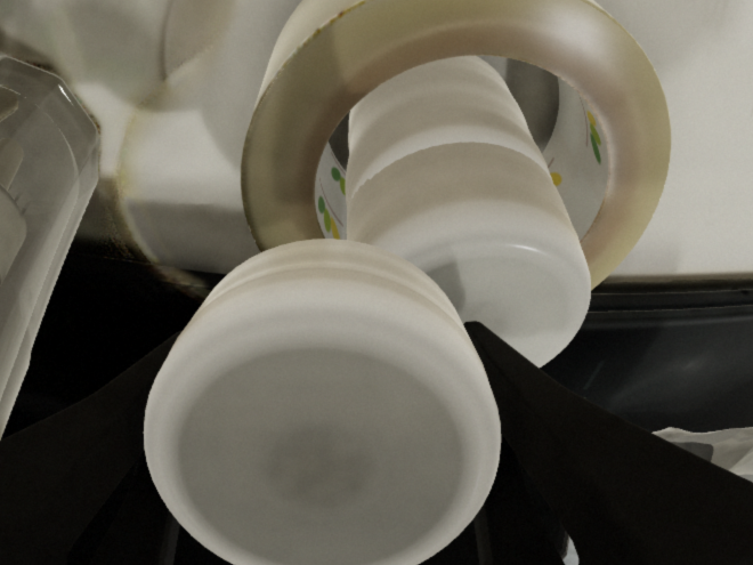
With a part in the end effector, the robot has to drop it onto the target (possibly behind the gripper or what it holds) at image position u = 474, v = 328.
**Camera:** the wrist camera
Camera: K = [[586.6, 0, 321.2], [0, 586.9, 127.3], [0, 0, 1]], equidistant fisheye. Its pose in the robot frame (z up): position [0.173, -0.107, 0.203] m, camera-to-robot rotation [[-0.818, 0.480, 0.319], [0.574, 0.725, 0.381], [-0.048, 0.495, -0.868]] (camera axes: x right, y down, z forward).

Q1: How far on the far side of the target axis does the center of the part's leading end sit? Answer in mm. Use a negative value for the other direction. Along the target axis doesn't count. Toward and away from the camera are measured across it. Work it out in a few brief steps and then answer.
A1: Leading end at (327, 375), target at (474, 328)
Gap along the axis ≈ 12.6 mm
Pushed straight on, it lands at (329, 326)
Its miss has a component of 14.4 px towards the camera
Scale that way ≈ 3.15 px/mm
Offset = 14.4 / 3.15 = 4.6 mm
Final answer: -4.6
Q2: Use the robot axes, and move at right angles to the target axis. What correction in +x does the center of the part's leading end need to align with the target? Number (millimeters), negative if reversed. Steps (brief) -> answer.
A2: Move right ≈ 29.3 mm, along [-0.89, 0.46, 0.00]
Move away from the camera ≈ 4.6 mm, along [0.46, 0.89, 0.00]
x: 29.3 × -0.89 + 4.6 × 0.46 = -24.0 mm
Final answer: -24.0
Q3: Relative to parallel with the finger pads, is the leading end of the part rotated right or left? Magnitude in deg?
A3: Right, 1°
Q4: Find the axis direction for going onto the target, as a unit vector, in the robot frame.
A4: [0.00, 0.00, -1.00]
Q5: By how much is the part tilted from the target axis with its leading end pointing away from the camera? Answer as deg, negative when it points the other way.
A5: 27
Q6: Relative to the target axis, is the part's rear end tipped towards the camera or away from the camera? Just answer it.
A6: Towards
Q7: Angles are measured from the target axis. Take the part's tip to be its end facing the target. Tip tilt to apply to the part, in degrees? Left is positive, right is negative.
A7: -3°
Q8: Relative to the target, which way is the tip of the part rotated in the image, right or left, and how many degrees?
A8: Left, 3 degrees
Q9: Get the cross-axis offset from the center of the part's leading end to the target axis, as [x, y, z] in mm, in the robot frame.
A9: [-24.0, 17.4, 0.0]
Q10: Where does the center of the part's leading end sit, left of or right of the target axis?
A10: Left
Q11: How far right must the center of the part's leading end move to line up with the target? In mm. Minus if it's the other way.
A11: 29.3
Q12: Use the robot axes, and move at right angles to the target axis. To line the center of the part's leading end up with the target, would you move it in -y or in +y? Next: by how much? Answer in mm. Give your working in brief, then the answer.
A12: Move right ≈ 29.3 mm, along [-0.89, 0.46, 0.00]
Move away from the camera ≈ 4.6 mm, along [0.46, 0.89, 0.00]
y: 29.3 × 0.46 + 4.6 × 0.89 = 17.6 mm
Final answer: +y, 17.6 mm
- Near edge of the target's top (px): (478, 237)
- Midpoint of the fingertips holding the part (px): (327, 354)
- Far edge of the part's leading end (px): (344, 486)
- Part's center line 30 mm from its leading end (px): (319, 466)
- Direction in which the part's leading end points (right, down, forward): [0.04, -0.04, 1.00]
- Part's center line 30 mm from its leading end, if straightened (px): (319, 522)
